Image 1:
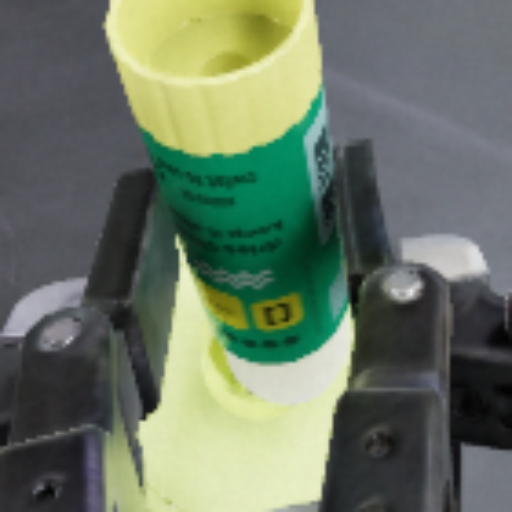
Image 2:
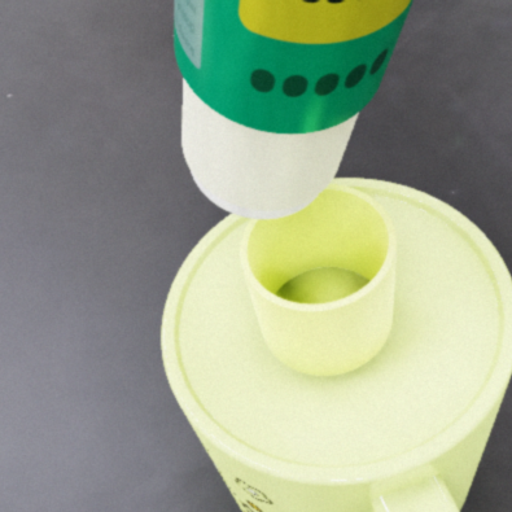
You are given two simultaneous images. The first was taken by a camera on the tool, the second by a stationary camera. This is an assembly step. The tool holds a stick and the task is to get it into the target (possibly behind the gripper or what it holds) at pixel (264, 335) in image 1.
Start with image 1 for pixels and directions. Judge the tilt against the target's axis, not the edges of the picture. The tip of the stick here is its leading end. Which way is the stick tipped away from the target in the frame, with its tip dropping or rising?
dropping
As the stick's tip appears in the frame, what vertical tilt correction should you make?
Tip tilted up
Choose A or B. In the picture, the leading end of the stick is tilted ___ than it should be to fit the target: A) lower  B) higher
A
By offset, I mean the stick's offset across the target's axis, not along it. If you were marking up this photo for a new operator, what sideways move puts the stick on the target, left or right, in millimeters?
Left, 5.4 mm
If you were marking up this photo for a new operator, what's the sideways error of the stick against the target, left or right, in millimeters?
Right, 5.4 mm
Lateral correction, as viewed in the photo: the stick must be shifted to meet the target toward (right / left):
Left
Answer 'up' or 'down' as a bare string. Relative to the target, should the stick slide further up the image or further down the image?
up
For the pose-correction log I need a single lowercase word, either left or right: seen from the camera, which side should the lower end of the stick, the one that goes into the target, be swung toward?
left
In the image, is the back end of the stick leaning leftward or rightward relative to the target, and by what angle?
Leftward, 10°
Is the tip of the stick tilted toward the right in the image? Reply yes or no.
yes
